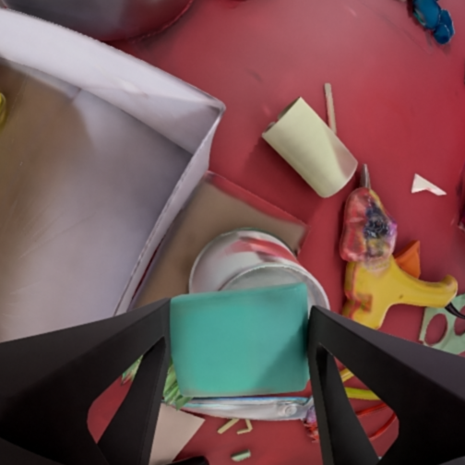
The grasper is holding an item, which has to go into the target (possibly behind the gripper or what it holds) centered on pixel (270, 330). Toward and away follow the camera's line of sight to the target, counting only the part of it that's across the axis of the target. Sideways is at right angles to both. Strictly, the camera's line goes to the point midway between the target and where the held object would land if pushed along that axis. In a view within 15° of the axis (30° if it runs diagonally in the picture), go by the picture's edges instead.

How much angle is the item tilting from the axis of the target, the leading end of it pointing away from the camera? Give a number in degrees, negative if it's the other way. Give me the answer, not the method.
4.9

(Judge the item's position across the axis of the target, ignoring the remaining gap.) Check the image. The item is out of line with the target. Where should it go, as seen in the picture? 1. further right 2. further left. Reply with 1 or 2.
1

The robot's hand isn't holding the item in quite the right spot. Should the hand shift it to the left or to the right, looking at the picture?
It should shift it to the right.
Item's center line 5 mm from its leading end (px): (246, 347)
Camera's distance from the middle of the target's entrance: 11.5 cm
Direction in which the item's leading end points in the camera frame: [-0.03, -0.10, 0.99]
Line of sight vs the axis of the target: 28.1 degrees
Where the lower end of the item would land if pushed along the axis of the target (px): (242, 333)
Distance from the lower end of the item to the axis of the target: 10.9 mm
